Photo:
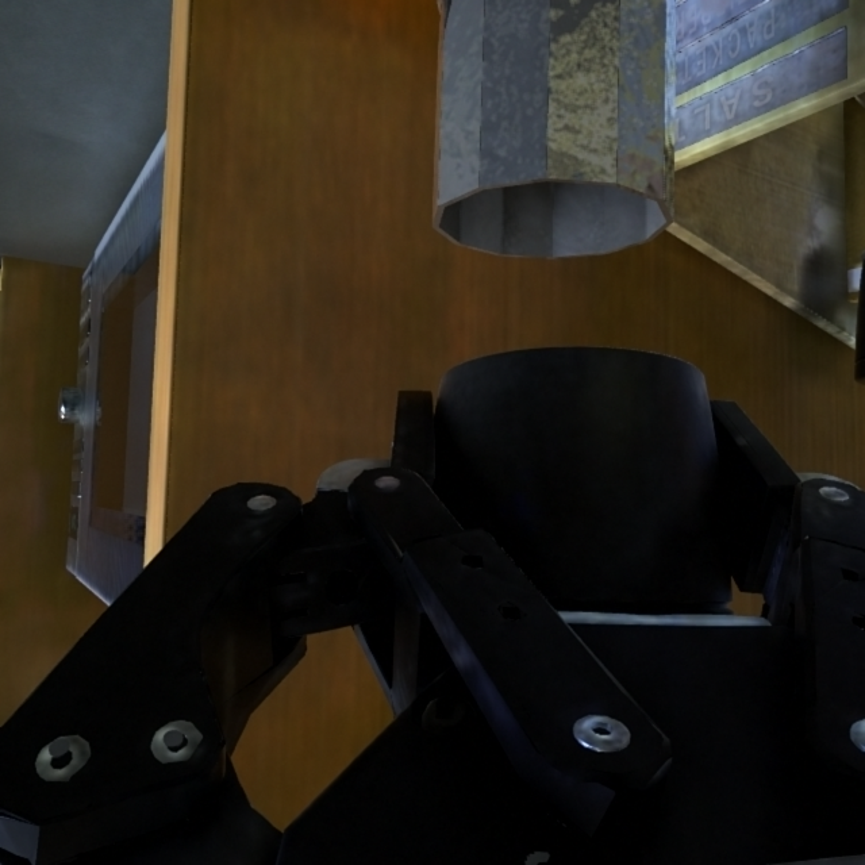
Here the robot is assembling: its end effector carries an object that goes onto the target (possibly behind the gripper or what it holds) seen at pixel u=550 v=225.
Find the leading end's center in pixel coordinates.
(568, 380)

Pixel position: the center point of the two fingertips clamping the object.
(556, 433)

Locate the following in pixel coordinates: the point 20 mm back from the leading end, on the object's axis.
(569, 481)

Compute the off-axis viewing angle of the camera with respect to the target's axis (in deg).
71 degrees

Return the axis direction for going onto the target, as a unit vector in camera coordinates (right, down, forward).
[0.02, -1.00, 0.08]

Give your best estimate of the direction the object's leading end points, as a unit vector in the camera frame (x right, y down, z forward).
[0.02, -0.98, 0.17]

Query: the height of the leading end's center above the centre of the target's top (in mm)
34.2 mm

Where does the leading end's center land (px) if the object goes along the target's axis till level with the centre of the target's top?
(570, 212)

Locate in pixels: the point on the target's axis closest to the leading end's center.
(547, 385)

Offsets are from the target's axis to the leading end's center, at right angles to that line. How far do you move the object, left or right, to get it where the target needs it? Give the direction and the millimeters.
4.2 mm left

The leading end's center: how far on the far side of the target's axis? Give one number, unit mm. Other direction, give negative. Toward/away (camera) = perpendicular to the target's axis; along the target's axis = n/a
-7.4

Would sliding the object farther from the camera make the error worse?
No

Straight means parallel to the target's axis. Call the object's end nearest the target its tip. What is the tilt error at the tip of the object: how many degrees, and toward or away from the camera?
5° away from the camera

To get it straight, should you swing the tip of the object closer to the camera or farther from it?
closer

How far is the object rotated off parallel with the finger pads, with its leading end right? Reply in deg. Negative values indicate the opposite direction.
0
